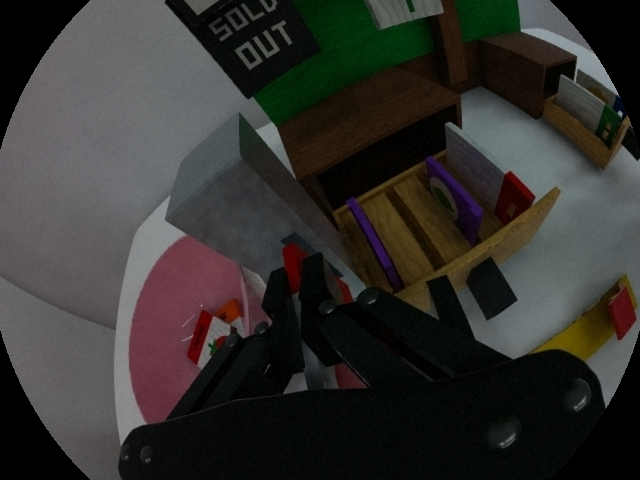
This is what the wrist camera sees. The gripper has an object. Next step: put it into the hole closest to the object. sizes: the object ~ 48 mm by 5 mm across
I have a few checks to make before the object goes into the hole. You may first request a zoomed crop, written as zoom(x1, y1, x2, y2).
zoom(180, 180, 480, 480)
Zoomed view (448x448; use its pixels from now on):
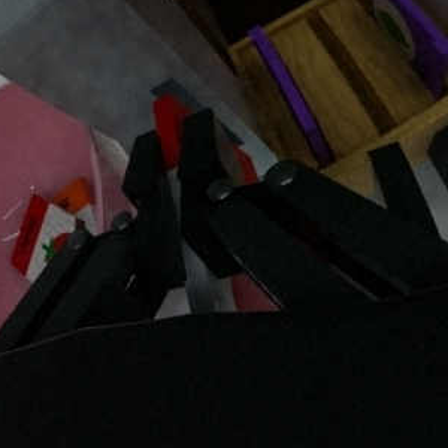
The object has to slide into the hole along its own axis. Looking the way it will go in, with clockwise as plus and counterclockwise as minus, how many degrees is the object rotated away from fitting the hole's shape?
-3.0°
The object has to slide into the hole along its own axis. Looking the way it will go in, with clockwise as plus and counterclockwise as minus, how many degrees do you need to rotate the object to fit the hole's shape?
+3.0°
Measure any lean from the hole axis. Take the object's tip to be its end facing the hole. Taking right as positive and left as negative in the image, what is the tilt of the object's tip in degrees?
4.1°
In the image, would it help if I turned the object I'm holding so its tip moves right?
No
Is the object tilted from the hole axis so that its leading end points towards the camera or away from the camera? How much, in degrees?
2.4° away
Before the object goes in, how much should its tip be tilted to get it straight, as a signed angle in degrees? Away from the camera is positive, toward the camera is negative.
-2.4°
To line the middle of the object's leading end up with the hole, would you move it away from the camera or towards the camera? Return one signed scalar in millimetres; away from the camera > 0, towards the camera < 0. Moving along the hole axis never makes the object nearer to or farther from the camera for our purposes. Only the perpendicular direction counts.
1.6
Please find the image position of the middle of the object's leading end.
(210, 134)
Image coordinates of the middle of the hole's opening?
(206, 122)
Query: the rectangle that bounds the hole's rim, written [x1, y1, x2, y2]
[148, 77, 245, 151]
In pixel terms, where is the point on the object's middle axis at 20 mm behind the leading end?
(227, 199)
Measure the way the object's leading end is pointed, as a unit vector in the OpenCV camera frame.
[-0.22, -0.75, 0.62]
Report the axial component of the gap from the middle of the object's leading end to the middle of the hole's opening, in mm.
5.4
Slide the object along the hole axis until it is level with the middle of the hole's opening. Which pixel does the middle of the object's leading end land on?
(205, 119)
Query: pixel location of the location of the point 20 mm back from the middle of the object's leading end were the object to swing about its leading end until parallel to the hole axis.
(233, 198)
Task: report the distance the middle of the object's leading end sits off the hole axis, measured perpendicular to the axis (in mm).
1.6
